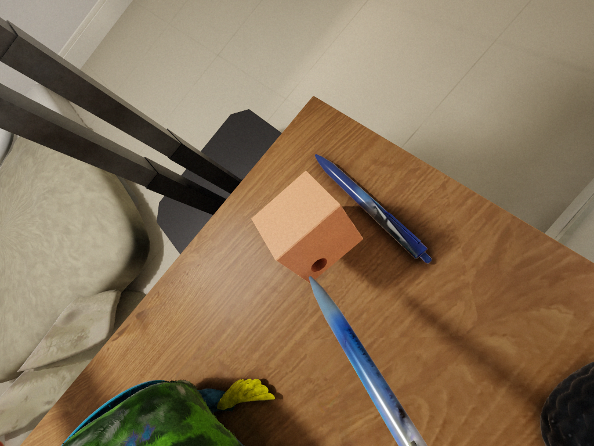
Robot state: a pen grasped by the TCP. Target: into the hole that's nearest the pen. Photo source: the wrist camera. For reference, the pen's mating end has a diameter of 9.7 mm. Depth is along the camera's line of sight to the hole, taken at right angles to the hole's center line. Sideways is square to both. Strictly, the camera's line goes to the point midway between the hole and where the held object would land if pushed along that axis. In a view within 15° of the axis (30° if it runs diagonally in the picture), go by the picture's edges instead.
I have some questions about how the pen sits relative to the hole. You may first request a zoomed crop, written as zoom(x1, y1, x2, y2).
zoom(260, 230, 360, 330)
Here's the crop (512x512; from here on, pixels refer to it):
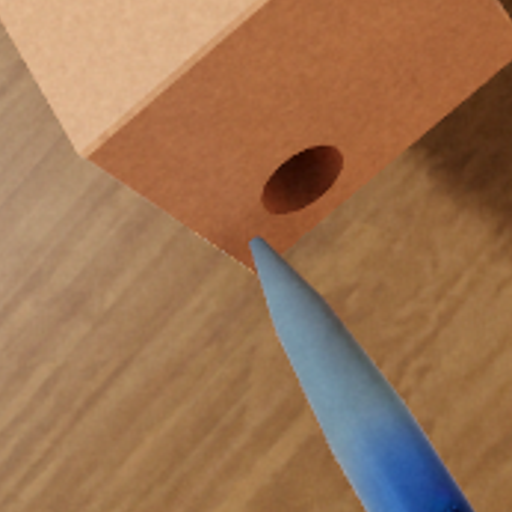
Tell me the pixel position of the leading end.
(256, 242)
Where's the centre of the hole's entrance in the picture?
(302, 180)
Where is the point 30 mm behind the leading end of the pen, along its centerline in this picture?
(370, 431)
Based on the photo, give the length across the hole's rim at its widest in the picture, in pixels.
95 px
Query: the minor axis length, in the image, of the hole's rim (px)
50 px
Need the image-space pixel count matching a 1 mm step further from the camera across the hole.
4.1
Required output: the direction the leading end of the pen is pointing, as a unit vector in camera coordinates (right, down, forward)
[-0.39, -0.55, 0.74]
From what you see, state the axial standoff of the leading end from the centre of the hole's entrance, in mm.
2.7 mm
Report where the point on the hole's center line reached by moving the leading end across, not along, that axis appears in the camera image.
(313, 195)
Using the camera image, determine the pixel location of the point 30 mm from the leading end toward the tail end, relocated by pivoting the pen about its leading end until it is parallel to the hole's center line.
(386, 438)
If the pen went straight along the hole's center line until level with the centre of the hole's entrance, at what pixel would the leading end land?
(246, 226)
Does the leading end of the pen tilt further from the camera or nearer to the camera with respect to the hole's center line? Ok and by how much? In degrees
further, 7 deg
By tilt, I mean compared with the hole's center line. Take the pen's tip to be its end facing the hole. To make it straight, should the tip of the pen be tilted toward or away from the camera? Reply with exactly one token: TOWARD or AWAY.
TOWARD
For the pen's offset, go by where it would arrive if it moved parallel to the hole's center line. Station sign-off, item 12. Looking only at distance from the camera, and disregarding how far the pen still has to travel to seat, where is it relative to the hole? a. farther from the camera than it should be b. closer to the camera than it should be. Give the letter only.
a
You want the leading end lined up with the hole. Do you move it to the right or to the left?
right
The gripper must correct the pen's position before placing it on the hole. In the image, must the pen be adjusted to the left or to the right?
To the right
